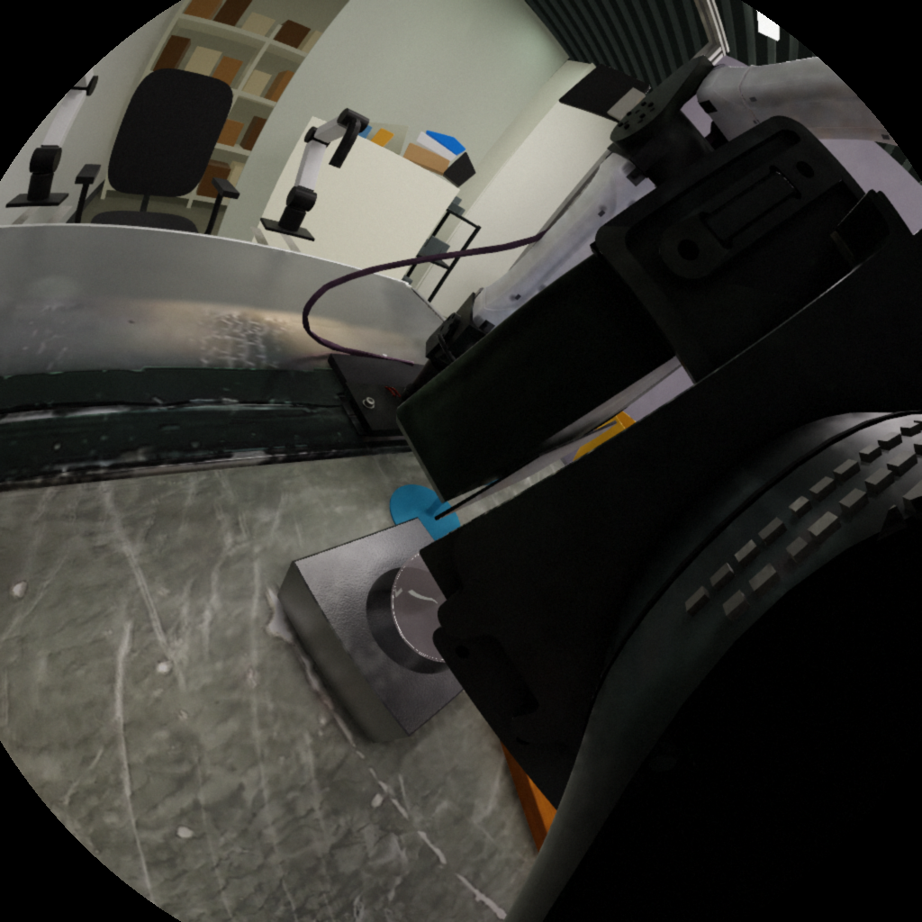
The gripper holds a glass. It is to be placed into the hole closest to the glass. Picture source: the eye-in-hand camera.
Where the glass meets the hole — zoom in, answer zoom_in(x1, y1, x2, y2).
zoom_in(310, 510, 550, 750)
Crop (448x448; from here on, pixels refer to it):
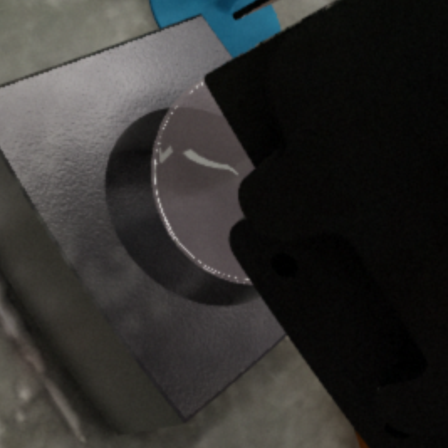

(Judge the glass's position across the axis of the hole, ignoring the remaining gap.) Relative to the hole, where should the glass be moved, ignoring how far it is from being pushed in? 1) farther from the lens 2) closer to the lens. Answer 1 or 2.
2

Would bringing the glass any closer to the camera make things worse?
No

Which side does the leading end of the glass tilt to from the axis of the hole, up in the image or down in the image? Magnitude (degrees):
Up, 12 deg

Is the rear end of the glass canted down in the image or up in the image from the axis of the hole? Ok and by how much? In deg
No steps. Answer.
Down, 12 deg

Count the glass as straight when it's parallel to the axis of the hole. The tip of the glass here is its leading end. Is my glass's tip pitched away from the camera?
Yes.

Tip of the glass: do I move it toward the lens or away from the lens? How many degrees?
Toward the lens, 16°
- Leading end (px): [255, 175]
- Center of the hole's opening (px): [208, 202]
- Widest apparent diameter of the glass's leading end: 216 px
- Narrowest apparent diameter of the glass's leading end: 194 px
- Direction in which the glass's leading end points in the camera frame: [-0.50, 0.41, 0.76]
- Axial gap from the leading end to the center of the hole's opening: 1.71 cm
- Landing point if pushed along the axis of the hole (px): [227, 196]
